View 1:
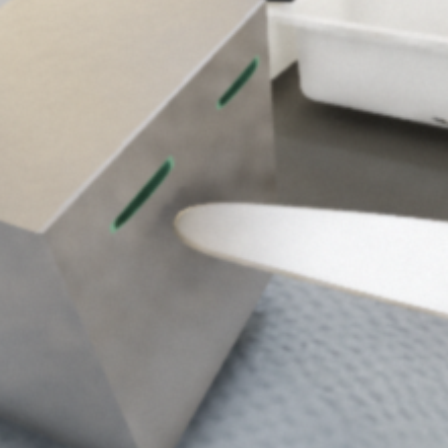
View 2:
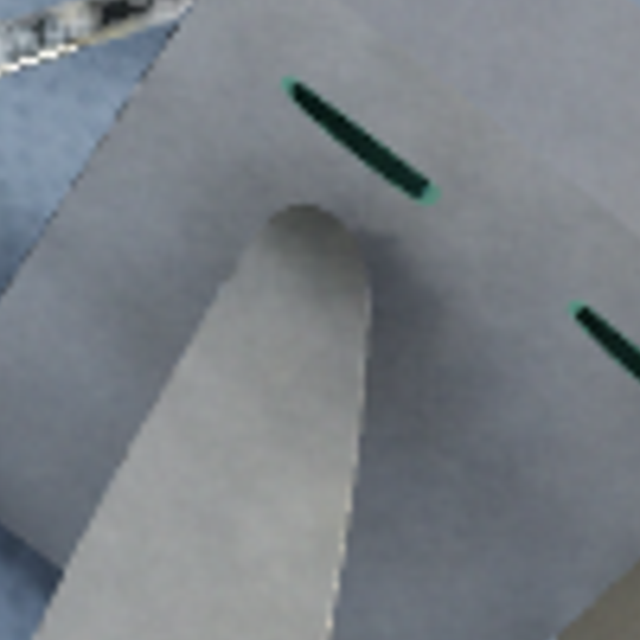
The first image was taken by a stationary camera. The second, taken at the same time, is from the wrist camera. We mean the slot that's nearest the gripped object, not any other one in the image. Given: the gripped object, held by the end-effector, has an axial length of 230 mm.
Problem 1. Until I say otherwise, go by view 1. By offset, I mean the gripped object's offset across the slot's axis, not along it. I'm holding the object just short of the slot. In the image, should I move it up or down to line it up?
up
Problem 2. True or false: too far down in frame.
True
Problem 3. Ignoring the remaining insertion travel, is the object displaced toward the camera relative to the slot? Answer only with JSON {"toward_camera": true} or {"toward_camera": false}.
{"toward_camera": false}
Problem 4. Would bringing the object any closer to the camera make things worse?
No
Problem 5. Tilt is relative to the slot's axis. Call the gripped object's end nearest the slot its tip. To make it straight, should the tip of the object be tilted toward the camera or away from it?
The tip should be tilted 10° away from the camera.
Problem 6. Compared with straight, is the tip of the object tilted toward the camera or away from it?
The tip is tilted 10° toward the camera.
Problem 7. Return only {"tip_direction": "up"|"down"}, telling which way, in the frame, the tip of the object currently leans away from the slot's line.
{"tip_direction": "down"}
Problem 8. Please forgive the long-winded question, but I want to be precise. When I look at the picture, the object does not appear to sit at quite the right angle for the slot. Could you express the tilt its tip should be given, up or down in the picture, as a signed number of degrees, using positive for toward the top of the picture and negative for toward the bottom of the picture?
+7°
